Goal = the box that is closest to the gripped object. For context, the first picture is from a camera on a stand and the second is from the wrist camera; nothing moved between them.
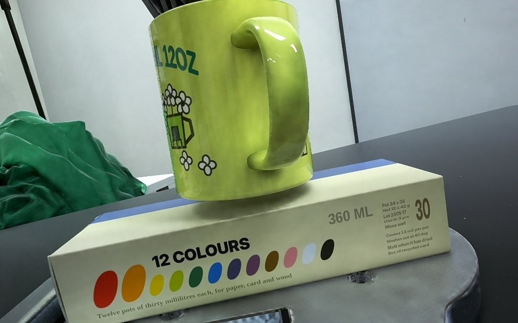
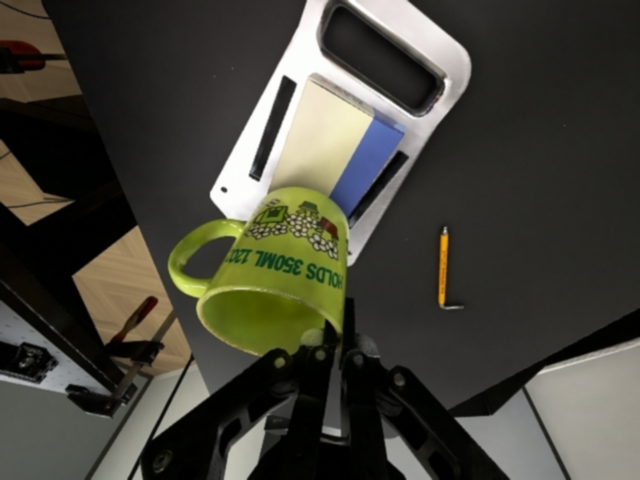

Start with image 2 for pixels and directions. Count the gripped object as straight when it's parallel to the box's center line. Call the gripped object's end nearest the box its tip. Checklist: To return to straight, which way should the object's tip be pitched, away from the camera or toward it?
The tip should be pitched 3° away from the camera.
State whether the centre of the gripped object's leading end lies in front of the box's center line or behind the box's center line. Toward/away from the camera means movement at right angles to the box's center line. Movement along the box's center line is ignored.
Behind
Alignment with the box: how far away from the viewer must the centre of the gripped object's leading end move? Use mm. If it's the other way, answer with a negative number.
-1.1
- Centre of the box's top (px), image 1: (247, 197)
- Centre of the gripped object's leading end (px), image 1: (245, 183)
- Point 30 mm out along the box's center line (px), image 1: (238, 149)
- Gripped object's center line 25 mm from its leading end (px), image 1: (240, 143)
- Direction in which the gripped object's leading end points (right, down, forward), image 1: [0.13, 0.98, 0.13]
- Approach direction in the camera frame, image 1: [0.18, 0.97, 0.15]
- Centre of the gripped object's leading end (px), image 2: (301, 228)
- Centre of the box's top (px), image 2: (300, 221)
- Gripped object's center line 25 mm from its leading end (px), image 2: (295, 247)
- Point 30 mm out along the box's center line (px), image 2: (292, 241)
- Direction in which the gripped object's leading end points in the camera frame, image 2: [0.14, -0.67, 0.73]
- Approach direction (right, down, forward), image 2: [0.13, -0.62, 0.77]
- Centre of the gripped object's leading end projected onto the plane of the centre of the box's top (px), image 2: (303, 223)
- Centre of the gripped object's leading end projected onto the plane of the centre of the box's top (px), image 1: (248, 195)
